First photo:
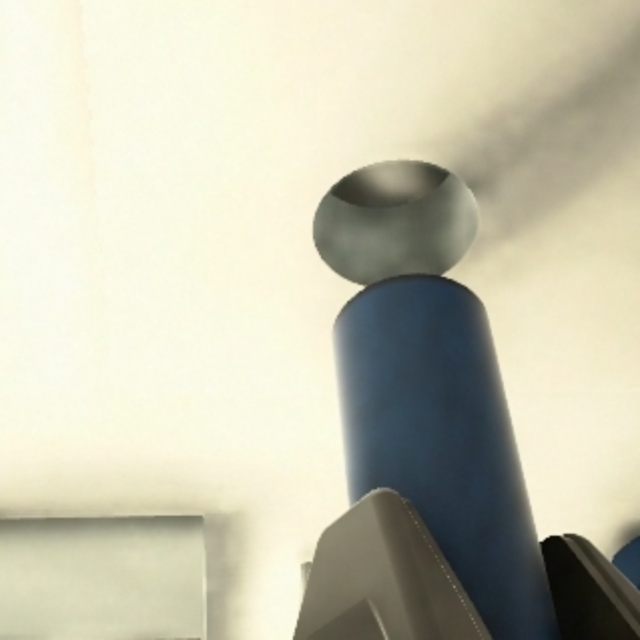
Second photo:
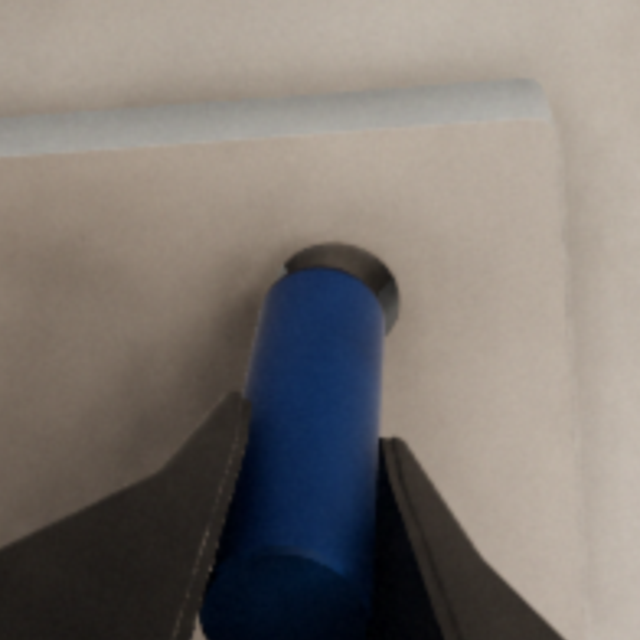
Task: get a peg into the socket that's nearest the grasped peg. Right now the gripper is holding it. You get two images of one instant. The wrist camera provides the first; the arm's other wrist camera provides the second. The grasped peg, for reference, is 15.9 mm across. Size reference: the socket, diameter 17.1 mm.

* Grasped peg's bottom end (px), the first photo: [410, 330]
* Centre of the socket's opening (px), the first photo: [396, 227]
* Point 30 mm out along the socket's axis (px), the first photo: [428, 441]
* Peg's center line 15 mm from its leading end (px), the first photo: [427, 440]
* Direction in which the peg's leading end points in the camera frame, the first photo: [-0.06, -0.66, 0.75]
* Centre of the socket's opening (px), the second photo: [335, 301]
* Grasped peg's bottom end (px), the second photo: [322, 319]
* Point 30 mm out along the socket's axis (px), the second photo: [321, 438]
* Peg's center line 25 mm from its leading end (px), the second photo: [306, 444]
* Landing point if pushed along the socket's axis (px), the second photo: [327, 274]
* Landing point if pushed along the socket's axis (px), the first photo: [398, 257]
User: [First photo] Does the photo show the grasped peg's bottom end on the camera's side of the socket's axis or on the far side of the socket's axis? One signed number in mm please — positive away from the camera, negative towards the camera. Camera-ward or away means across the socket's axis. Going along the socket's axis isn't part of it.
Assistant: +4.1
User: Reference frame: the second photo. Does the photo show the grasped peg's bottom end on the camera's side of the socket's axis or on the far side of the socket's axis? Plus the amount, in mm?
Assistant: Camera's side, 3.9 mm
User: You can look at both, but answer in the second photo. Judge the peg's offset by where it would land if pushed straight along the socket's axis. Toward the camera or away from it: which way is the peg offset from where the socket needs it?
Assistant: Toward
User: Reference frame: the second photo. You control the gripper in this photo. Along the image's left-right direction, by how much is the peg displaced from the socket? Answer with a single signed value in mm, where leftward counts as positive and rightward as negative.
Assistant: +1.4 mm
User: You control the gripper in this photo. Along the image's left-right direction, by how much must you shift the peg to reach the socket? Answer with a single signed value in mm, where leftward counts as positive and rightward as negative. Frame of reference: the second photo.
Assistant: -1.4 mm
